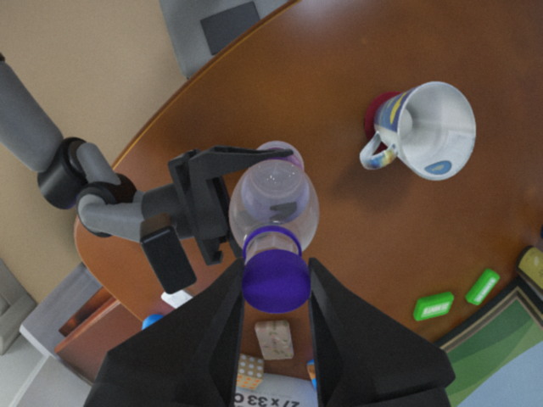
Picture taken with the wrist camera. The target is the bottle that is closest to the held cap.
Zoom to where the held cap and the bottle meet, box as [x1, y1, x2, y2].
[220, 230, 330, 340]
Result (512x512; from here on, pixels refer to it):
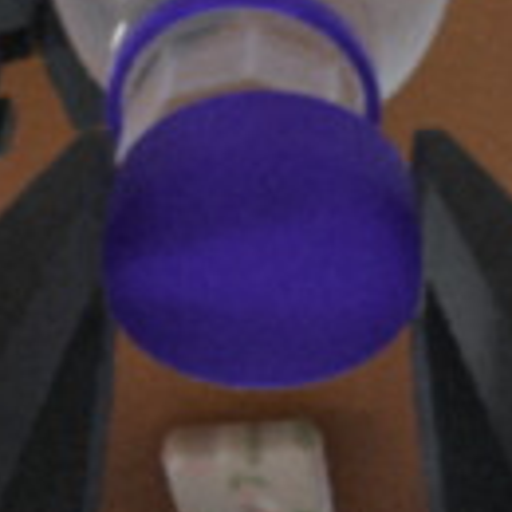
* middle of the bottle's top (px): (240, 172)
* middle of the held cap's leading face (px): (262, 210)
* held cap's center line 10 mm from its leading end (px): (262, 282)
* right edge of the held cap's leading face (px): (413, 212)
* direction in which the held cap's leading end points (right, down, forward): [0.01, -0.43, 0.90]
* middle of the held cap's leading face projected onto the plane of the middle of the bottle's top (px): (263, 194)
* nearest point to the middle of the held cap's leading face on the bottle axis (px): (240, 187)
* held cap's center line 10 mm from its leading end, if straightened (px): (261, 275)
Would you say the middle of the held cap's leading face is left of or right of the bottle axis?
right
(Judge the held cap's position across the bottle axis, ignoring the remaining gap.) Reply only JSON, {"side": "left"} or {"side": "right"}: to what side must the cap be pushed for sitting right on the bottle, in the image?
{"side": "left"}
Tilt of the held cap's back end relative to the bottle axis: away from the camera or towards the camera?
away
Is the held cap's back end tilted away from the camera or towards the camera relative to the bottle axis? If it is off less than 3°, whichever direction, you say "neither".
away
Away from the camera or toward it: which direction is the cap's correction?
Toward the camera.
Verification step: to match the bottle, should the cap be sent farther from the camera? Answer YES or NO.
NO
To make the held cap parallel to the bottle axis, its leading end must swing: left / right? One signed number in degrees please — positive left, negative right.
-1
